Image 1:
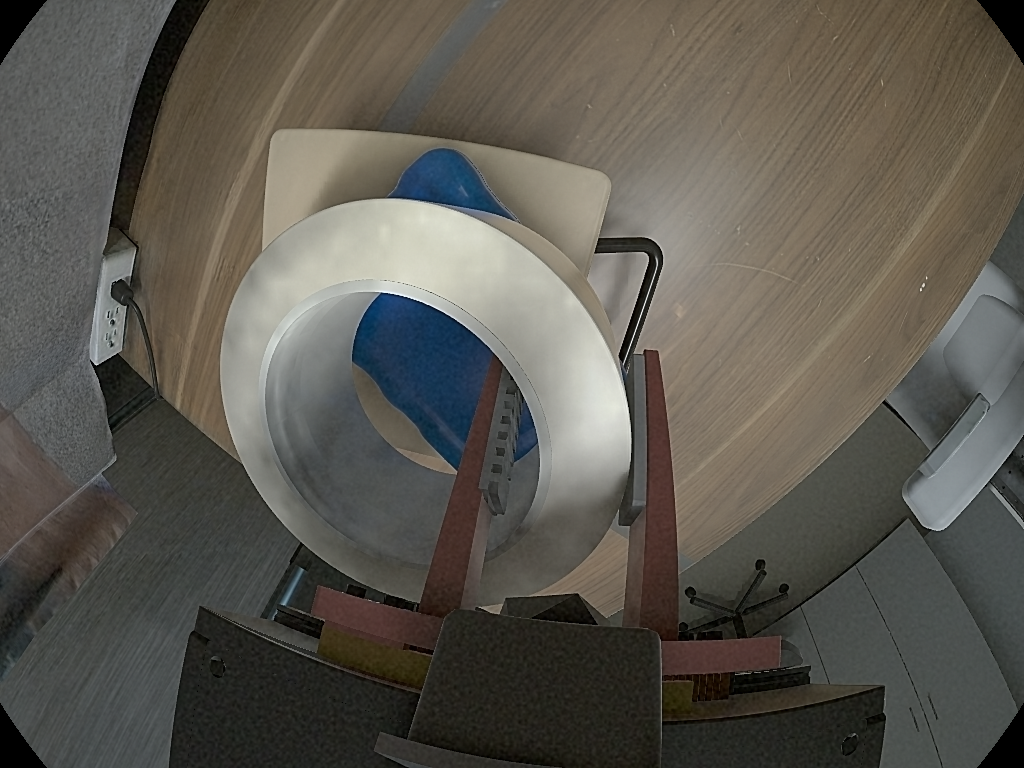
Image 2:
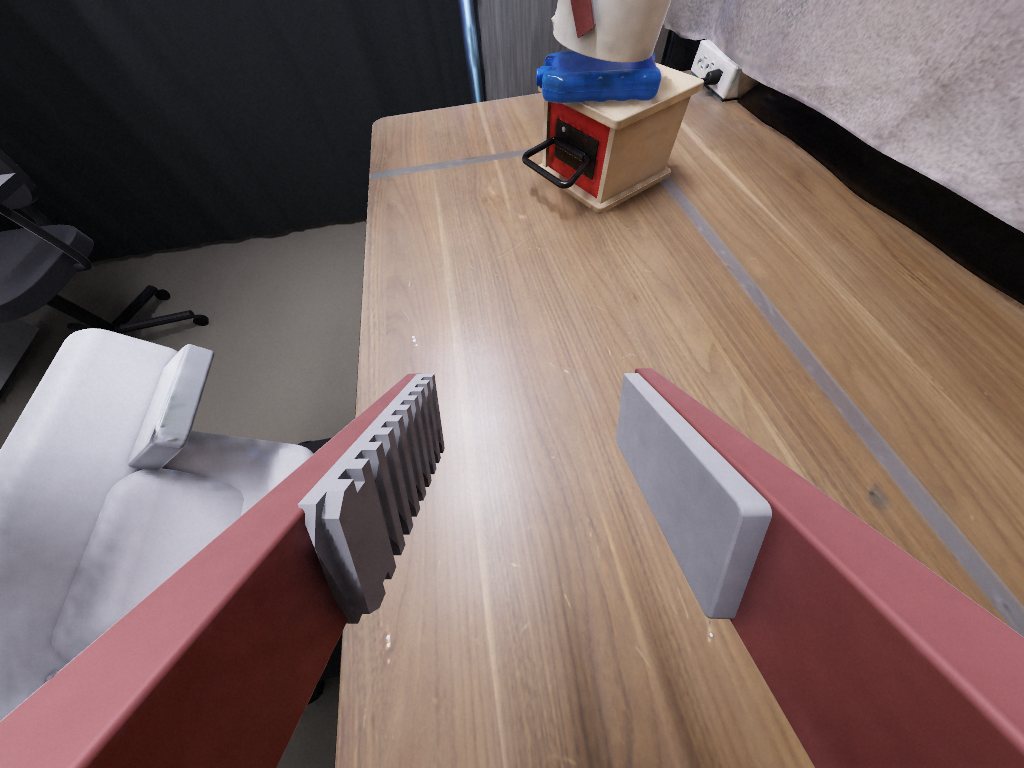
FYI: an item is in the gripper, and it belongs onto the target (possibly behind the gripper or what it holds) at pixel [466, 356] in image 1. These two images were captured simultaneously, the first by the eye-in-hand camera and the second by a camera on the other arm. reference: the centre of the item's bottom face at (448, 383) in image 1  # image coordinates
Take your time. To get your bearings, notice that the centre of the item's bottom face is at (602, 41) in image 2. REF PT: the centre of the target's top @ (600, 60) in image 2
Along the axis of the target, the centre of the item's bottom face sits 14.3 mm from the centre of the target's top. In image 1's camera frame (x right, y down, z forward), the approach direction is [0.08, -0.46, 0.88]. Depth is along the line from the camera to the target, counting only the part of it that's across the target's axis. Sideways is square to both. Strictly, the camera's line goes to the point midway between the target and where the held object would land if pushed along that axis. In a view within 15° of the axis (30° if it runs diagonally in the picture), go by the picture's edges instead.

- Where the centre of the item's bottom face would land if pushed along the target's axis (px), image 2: (599, 58)

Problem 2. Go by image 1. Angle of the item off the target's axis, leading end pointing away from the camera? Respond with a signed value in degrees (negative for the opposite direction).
3

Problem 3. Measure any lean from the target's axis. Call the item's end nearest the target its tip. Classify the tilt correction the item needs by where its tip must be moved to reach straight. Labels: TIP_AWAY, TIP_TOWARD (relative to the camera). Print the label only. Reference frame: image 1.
TIP_TOWARD
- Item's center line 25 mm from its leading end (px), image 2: (610, 8)

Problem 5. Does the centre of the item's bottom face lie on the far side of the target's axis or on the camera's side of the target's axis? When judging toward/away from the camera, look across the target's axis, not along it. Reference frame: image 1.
Far side
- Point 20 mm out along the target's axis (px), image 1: (455, 381)
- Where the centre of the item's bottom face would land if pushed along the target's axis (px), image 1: (456, 366)
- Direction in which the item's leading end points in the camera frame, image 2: [-0.10, 0.46, 0.88]
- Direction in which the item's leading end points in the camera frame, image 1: [0.18, -0.35, 0.92]
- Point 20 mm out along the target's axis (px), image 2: (604, 35)

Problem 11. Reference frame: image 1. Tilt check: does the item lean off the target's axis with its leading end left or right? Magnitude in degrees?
Right, 8°

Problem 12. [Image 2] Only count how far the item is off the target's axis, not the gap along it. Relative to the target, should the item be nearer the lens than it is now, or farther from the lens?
Nearer
